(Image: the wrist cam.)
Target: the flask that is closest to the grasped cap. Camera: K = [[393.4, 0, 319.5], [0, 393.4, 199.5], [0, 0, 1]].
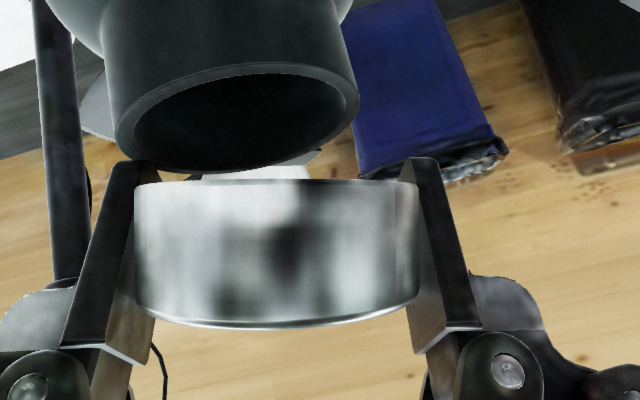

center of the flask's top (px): [246, 133]
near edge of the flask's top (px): [226, 66]
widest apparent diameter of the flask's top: 250 px
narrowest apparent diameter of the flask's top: 106 px
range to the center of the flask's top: 8.4 cm
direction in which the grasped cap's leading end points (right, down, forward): [-0.01, -1.00, 0.02]
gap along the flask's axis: 11.7 mm
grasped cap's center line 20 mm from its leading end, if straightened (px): [302, 281]
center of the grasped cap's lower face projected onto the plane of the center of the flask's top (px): [269, 137]
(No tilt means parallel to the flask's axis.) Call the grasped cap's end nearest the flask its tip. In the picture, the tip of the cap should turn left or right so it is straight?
left
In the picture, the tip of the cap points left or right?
right
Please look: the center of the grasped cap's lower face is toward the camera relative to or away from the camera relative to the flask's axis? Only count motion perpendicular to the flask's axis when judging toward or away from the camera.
away
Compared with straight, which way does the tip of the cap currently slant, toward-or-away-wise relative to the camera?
Toward the camera
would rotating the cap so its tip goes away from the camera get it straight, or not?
yes
